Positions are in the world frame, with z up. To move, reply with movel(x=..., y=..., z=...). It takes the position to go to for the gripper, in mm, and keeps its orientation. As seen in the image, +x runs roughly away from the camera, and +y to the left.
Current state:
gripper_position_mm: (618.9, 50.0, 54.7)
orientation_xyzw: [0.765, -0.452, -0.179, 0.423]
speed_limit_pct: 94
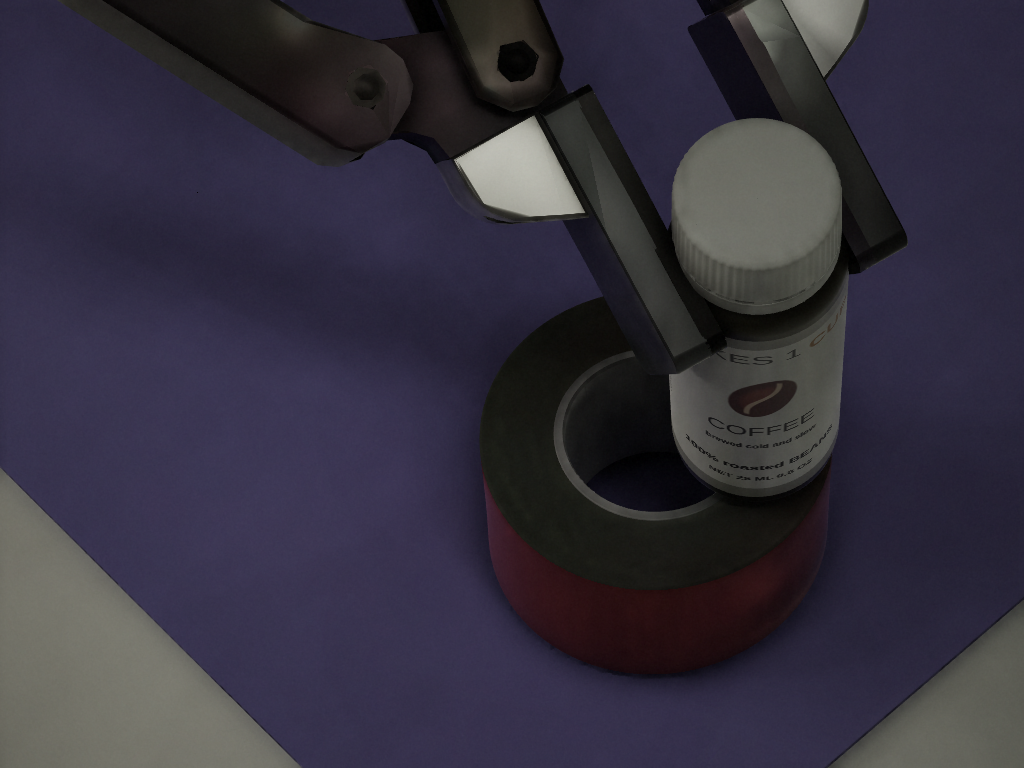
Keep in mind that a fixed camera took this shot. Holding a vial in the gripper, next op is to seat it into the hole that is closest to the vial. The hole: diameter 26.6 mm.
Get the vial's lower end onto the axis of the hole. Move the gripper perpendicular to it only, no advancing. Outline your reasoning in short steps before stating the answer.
Now at (618.9, 50.0, 54.7)
Move by (1.9, 14.3, 0.0)
x: 618.9 + 1.9 = 620.8
y: 50.0 + 14.3 = 64.3
z: 54.7 + 0.0 = 54.7
Final answer: movel(x=620.8, y=64.3, z=54.7)

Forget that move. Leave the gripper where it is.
movel(x=618.9, y=50.0, z=54.7)
